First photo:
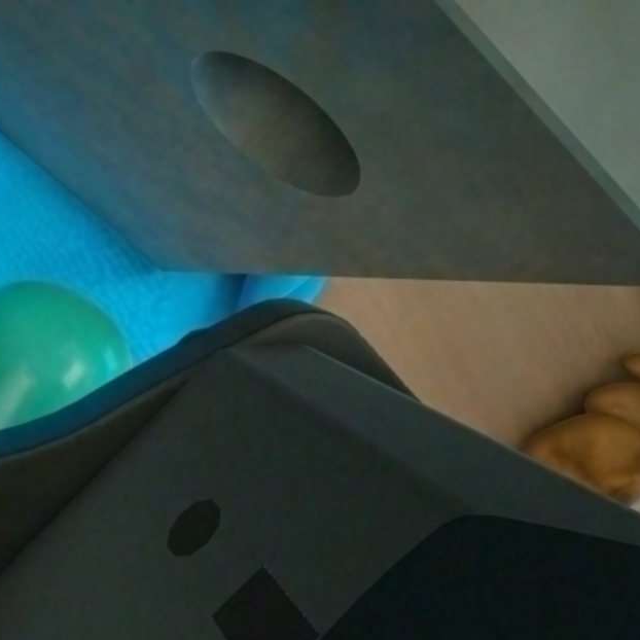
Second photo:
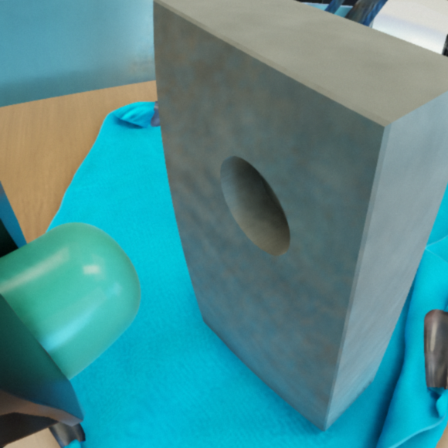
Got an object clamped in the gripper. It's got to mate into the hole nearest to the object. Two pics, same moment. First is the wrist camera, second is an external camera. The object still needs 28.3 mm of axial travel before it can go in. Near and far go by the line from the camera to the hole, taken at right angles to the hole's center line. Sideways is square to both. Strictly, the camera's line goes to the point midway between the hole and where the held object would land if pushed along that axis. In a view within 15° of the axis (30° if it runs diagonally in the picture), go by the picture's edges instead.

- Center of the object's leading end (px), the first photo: x=105, y=312
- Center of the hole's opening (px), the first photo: x=272, y=129
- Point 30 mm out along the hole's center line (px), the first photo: x=112, y=336
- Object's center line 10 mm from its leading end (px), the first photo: x=43, y=372
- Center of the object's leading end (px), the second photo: x=132, y=262
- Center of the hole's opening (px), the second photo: x=252, y=207
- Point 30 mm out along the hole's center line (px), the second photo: x=129, y=273
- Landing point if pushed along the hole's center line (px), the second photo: x=245, y=203
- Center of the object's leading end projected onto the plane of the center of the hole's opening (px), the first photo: x=256, y=116

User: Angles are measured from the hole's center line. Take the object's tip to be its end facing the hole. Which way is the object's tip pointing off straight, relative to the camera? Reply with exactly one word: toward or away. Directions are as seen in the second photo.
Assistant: toward

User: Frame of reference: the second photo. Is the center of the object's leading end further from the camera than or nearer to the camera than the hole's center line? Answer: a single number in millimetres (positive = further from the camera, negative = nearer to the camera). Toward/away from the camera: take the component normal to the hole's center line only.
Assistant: +2

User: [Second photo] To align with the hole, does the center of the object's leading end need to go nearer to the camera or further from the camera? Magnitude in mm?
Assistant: 2 mm nearer

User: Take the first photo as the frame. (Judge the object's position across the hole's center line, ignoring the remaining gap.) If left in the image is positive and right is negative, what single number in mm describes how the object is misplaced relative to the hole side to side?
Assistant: +2 mm

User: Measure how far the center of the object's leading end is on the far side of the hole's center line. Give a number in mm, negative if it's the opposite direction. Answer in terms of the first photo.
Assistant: 0
